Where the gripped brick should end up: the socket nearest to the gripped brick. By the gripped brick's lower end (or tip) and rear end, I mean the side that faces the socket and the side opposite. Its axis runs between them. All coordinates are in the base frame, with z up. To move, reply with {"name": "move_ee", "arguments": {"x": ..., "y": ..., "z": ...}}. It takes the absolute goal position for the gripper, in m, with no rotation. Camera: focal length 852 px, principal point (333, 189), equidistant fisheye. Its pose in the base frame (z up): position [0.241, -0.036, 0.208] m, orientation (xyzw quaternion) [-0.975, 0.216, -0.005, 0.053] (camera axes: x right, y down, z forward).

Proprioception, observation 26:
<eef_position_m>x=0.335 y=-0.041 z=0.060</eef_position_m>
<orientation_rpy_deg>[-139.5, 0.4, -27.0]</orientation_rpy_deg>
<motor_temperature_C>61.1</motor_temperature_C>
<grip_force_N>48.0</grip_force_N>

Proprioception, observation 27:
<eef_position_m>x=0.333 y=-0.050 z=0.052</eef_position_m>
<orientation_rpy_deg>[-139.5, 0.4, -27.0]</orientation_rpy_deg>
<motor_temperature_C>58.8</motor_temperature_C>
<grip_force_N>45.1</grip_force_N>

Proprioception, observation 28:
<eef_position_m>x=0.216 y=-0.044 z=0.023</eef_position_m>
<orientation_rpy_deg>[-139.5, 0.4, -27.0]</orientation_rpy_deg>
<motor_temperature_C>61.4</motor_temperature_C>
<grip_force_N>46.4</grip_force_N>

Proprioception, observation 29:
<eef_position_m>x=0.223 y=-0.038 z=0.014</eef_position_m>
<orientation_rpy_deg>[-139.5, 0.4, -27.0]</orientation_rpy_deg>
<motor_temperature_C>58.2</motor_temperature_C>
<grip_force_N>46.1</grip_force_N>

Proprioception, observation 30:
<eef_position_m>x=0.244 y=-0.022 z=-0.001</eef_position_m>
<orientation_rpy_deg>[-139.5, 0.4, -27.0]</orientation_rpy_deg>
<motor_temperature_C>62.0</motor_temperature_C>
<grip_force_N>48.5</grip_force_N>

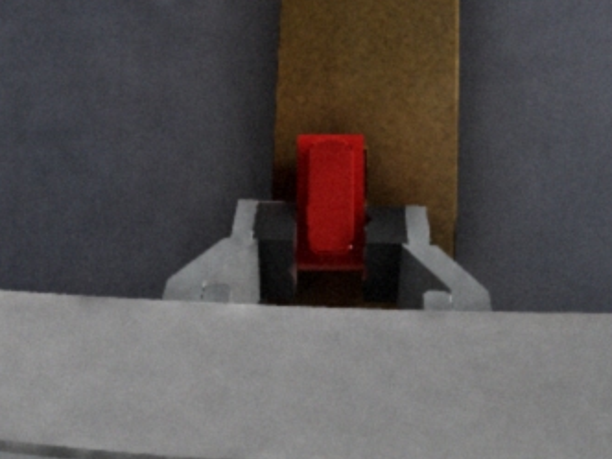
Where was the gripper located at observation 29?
x=0.223 y=-0.038 z=0.014

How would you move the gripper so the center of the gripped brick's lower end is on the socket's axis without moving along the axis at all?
{"name": "move_ee", "arguments": {"x": 0.244, "y": -0.022, "z": -0.001}}
